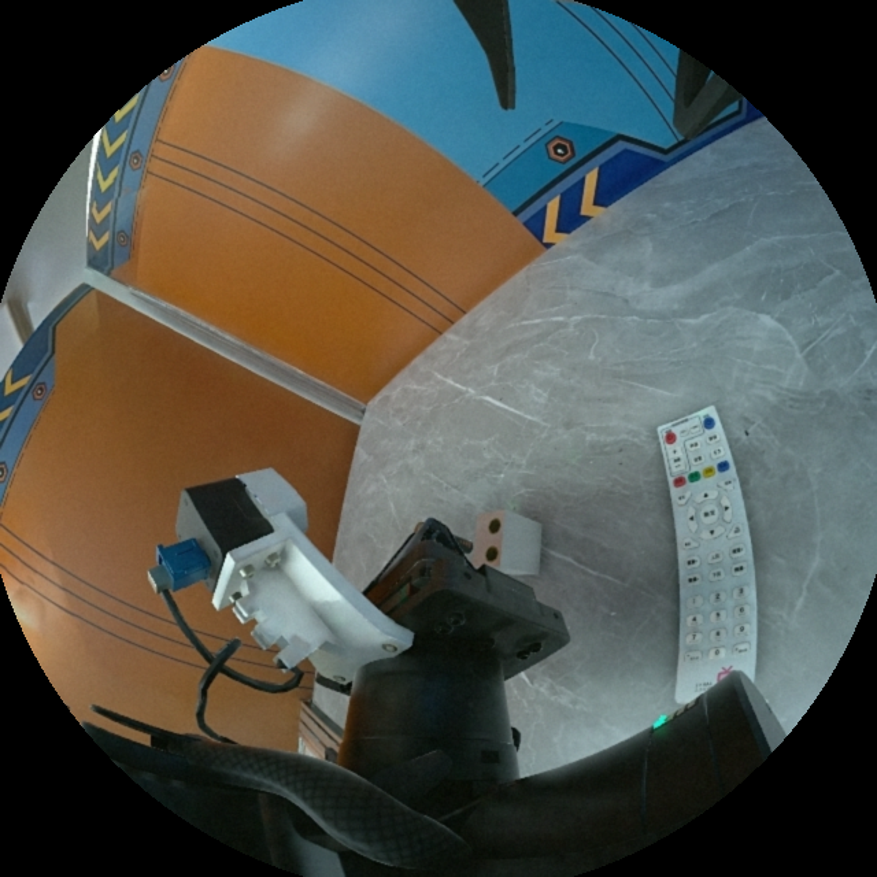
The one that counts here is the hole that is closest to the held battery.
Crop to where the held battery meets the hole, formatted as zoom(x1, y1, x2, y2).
zoom(430, 510, 570, 650)
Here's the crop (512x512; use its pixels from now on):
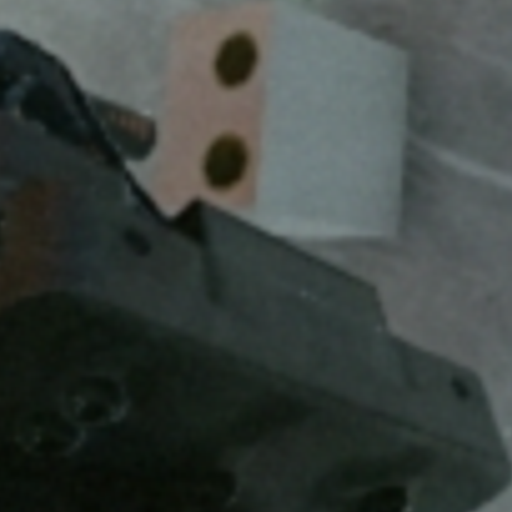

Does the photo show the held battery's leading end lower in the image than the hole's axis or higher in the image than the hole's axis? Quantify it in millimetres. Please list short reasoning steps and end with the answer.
Leading end at [141, 138], hole at [225, 162]
Gap along the axis ≈ 23.8 mm
Pushed straight in, it lands at [224, 160]
Its miss has a component of 1.7 px up in the image
Scale that way ≈ 4.89 px/mm
Offset = 1.7 / 4.89 = 0.3 mm
Final answer: Higher, 0.3 mm

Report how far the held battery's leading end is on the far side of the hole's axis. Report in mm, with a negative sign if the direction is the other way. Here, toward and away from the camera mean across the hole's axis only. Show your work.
Leading end at [141, 138], hole at [225, 162]
Gap along the axis ≈ 23.8 mm
Pushed straight in, it lands at [224, 160]
Its miss has a component of 0.5 px away from the camera
Scale that way ≈ 3.59 px/mm
Offset = 0.5 / 3.59 = 0.1 mm
Final answer: 0.1
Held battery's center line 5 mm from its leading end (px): [122, 132]
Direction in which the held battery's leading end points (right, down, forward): [0.77, 0.45, 0.45]
